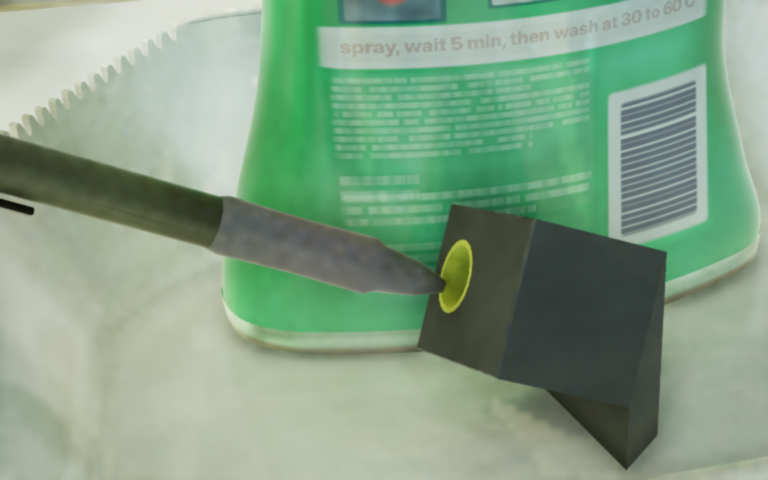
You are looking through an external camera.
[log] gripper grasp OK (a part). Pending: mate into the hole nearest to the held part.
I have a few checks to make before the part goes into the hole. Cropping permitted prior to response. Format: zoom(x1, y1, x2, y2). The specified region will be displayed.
zoom(180, 180, 480, 480)
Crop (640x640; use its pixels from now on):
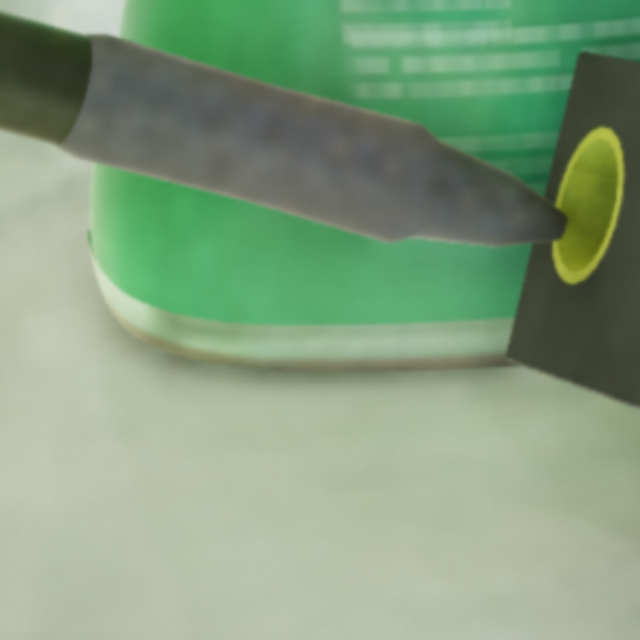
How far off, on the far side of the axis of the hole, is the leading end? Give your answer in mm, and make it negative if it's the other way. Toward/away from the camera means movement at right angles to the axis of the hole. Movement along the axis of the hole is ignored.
0.7
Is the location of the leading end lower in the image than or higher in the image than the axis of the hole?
lower
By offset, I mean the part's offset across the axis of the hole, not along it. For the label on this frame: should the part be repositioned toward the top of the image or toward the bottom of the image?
Top
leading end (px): x=560, y=226
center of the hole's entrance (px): x=587, y=205
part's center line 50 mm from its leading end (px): x=48, y=85
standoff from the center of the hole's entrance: 1.8 mm
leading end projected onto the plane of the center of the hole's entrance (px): x=578, y=230
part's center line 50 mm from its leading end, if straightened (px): x=41, y=104
